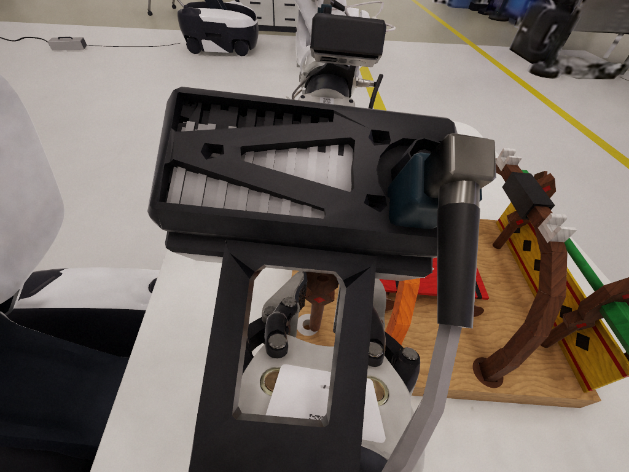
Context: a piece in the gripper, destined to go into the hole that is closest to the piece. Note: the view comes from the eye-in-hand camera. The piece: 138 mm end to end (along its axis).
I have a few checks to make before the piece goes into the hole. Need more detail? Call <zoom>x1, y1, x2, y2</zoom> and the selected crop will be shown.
<zoom>260, 280, 360, 380</zoom>
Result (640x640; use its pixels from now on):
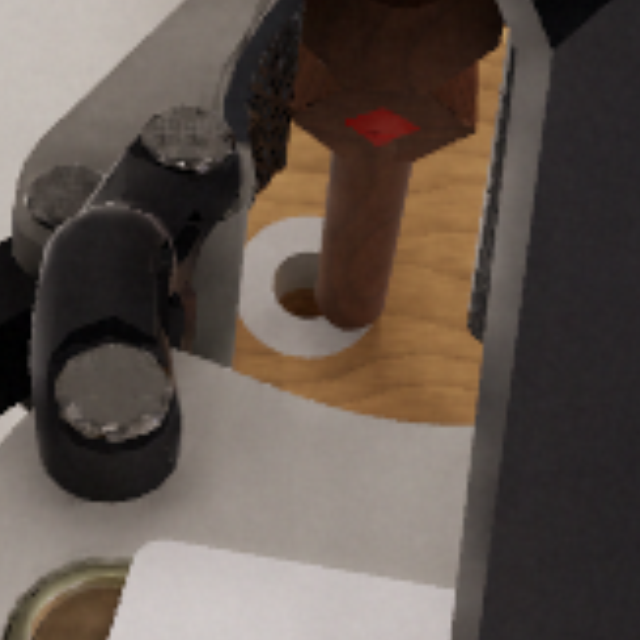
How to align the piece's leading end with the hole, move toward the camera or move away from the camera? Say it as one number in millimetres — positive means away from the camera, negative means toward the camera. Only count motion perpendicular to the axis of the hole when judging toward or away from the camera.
5
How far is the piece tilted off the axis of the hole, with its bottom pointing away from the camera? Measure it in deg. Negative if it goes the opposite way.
5
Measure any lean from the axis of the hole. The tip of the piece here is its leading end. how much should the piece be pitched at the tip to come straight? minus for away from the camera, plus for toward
+5°
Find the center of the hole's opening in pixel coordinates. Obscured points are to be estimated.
(308, 285)
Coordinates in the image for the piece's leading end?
(349, 303)
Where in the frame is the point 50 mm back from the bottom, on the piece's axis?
(370, 169)
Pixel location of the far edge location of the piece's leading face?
(352, 274)
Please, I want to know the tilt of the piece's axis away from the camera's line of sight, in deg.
20°
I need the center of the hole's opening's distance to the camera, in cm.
31.6 cm
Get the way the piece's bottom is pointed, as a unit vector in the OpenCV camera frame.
[-0.06, 0.61, 0.79]
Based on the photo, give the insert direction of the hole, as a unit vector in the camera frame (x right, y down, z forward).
[-0.06, 0.68, 0.74]
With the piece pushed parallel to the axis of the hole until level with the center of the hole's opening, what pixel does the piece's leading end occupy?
(347, 320)
